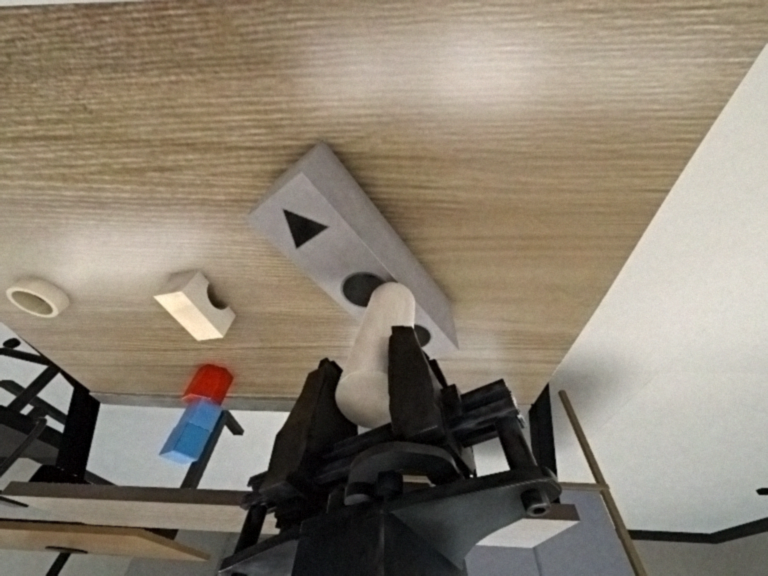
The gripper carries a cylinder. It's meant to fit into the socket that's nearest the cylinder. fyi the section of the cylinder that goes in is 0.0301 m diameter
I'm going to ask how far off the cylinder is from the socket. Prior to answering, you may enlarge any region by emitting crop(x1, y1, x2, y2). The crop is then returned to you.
crop(270, 200, 590, 520)
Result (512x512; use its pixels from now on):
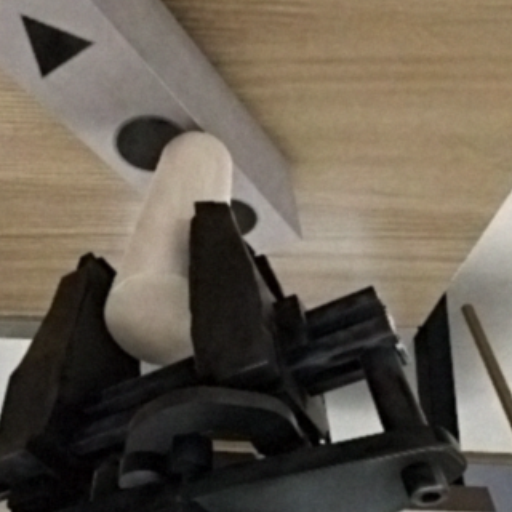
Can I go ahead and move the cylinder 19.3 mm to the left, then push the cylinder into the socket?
Not yet. Swing the cylinder's back end 6° to the right and 19° away from the viewer, pivoting on its leading end. Then make that move, and push it straight in.
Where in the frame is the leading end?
(196, 164)
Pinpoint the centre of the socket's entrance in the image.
(152, 145)
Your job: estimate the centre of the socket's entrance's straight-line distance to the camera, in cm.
20.5 cm
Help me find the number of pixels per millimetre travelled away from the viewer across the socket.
1.7
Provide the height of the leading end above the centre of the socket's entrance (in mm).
8.7
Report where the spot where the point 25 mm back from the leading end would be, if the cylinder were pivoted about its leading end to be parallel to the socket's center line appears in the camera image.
(194, 210)
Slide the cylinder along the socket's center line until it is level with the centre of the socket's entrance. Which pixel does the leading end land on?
(196, 150)
